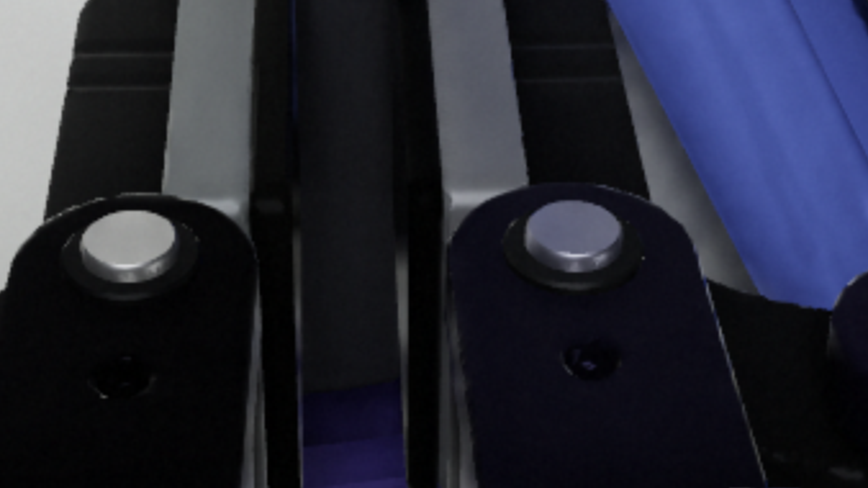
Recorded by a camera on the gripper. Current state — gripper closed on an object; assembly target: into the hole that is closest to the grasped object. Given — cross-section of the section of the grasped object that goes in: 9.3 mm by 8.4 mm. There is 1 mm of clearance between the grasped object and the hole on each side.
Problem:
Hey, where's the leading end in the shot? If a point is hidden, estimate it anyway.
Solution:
(337,359)
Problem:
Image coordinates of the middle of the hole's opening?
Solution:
(339,400)
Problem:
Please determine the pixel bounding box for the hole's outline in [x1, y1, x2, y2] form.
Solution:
[256, 352, 426, 451]
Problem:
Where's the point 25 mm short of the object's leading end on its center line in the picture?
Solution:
(327,67)
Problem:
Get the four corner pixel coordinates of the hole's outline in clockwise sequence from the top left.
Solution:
(256,369), (398,352), (426,432), (275,451)
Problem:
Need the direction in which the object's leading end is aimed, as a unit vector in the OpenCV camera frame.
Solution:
[0.02, 0.87, 0.50]
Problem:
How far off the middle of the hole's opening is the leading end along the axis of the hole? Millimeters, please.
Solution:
3.0 mm
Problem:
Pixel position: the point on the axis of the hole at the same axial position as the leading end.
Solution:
(338,367)
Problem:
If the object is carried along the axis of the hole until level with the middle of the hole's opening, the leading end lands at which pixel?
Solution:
(337,392)
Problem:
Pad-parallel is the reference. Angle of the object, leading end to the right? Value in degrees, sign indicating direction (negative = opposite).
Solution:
1
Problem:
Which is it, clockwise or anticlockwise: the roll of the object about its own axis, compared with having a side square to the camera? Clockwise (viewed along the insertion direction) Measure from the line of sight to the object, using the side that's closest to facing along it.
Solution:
anticlockwise
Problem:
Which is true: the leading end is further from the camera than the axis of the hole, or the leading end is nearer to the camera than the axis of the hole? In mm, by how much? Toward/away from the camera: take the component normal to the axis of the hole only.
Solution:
further, 1.0 mm
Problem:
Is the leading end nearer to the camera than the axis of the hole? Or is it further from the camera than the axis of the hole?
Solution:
further
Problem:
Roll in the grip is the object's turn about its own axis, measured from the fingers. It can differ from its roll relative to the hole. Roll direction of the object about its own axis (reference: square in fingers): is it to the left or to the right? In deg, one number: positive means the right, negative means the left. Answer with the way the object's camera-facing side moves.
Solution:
11
